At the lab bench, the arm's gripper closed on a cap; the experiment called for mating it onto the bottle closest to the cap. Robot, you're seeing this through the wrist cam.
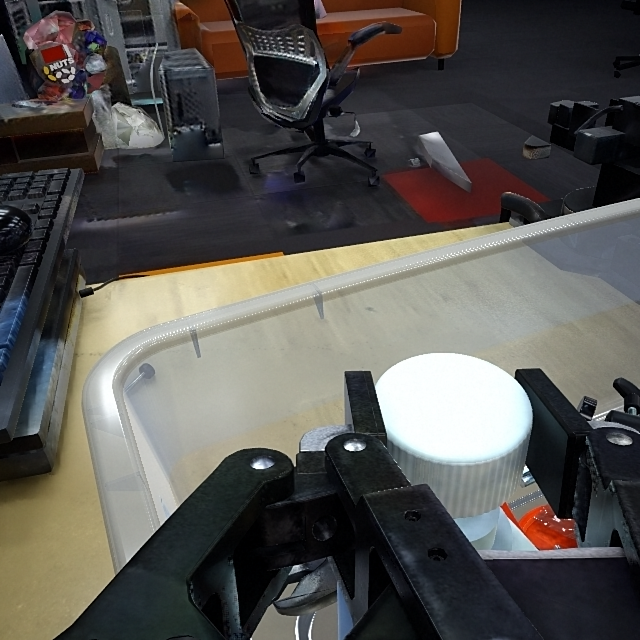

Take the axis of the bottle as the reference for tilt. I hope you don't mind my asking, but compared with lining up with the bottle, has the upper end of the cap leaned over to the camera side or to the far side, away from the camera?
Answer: Camera side
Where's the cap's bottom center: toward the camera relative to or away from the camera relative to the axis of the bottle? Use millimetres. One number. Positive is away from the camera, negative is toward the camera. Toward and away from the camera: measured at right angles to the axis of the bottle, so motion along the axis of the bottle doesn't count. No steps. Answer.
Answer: -4
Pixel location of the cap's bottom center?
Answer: (444, 455)
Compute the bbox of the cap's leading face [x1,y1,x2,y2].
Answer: [369, 403, 522, 519]
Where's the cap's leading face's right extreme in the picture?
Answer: (523, 468)
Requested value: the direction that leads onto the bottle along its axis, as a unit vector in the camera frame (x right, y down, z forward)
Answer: [0.03, 0.83, 0.55]
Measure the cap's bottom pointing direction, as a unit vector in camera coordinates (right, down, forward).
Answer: [0.05, 0.81, 0.59]
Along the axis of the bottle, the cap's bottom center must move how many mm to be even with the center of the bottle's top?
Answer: 23 mm
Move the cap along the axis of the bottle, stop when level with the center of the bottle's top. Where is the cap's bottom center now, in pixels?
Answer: (438, 511)
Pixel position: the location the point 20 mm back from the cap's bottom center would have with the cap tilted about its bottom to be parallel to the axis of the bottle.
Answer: (451, 399)
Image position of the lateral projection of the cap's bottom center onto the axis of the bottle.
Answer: (458, 446)
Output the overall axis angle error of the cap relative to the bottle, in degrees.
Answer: 3°
